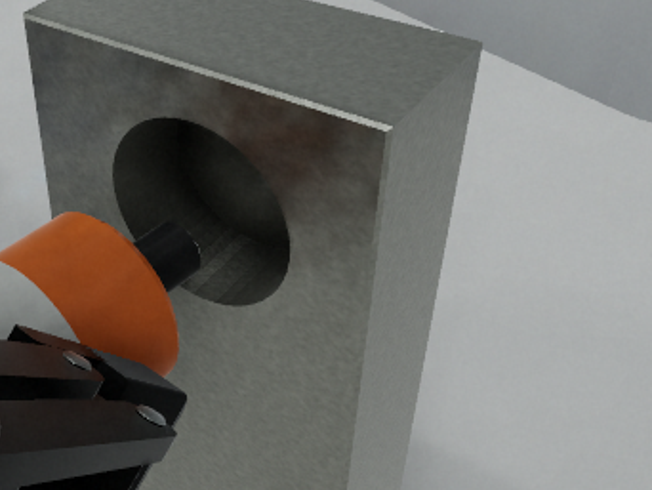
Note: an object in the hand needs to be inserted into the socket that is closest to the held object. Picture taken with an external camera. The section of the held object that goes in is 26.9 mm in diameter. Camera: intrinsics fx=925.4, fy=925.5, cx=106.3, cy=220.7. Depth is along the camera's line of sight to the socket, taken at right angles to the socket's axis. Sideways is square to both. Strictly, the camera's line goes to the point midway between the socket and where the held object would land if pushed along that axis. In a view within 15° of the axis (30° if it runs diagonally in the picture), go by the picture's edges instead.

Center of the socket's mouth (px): [195, 215]
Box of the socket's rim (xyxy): [113, 117, 290, 305]
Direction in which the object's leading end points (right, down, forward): [0.74, -0.47, 0.49]
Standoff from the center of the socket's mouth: 5 mm
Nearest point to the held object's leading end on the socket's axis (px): [177, 231]

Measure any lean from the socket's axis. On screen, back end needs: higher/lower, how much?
Lower, 5.1°

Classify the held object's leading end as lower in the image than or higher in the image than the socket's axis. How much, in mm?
2 mm lower

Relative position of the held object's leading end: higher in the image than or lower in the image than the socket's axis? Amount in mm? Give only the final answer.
2 mm lower

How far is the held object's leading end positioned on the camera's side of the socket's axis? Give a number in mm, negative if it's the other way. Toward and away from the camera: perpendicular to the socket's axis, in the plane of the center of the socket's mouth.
-2

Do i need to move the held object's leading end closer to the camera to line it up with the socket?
Yes

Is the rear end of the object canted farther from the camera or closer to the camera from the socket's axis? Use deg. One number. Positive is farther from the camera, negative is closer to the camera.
+5.9

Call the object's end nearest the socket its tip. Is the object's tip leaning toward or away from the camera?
It's leaning toward the camera.
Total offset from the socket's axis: 3 mm
